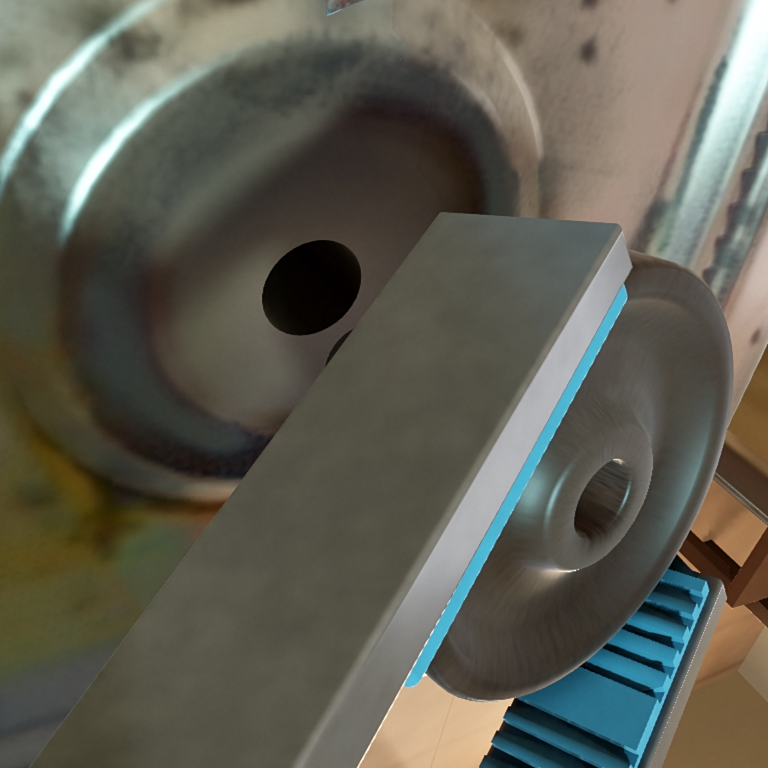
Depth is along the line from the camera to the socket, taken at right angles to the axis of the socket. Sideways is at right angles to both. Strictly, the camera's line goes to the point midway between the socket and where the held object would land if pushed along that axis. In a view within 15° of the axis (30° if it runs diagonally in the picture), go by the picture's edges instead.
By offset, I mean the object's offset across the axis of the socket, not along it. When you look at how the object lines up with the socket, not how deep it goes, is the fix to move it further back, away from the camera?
Yes

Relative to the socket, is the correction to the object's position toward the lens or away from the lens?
Away from the lens

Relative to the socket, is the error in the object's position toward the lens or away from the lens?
Toward the lens

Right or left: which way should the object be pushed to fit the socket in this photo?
It should be pushed to the right.

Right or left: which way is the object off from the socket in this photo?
It's off to the left.

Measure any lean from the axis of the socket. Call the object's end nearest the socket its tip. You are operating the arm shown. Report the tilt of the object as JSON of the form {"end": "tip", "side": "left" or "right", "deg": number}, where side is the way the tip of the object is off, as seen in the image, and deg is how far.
{"end": "tip", "side": "left", "deg": 15}

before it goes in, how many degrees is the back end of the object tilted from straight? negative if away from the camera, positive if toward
+3°

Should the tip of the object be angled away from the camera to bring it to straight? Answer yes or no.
no
